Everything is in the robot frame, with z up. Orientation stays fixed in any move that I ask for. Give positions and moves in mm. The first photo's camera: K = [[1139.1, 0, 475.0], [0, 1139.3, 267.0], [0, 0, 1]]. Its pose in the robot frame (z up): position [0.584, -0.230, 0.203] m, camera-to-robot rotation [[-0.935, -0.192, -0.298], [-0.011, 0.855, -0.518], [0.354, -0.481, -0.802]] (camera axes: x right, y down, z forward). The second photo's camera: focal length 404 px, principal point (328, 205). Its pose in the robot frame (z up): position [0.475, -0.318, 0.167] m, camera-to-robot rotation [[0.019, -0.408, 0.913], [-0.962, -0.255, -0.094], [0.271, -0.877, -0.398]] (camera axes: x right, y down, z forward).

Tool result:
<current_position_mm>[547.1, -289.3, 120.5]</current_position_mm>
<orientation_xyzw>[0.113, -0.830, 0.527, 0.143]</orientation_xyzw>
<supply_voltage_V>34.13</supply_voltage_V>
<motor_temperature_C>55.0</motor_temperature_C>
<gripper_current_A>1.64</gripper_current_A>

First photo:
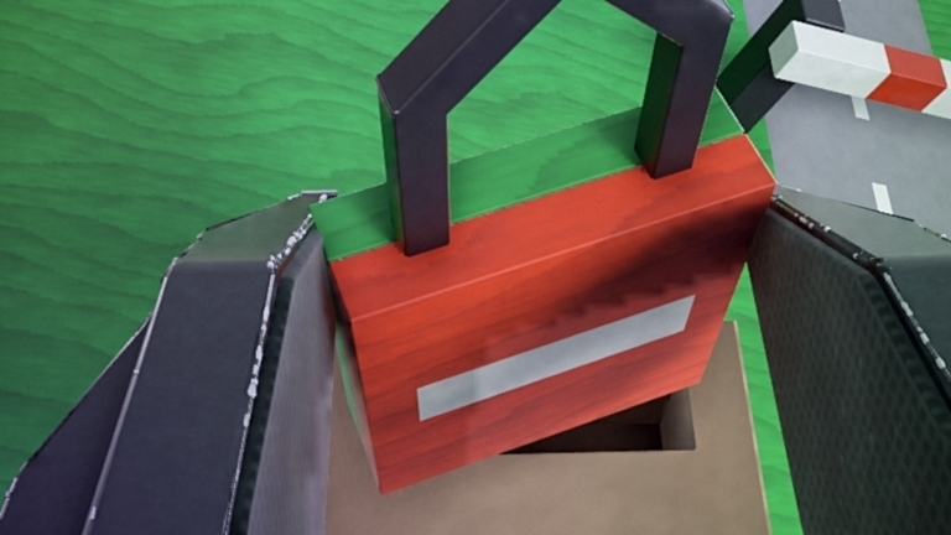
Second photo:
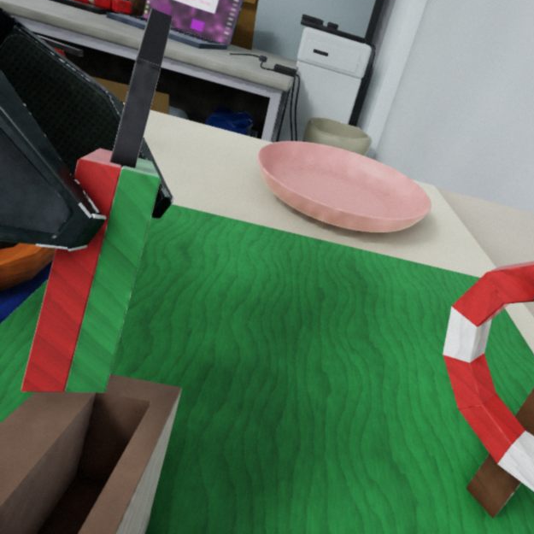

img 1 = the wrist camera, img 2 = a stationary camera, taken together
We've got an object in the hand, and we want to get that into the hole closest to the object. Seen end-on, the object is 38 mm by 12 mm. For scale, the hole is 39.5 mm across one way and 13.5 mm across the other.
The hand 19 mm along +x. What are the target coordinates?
[566.1, -289.3, 120.5]
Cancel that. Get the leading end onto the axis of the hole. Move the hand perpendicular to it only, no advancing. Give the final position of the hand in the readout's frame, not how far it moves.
[544.3, -297.0, 121.5]
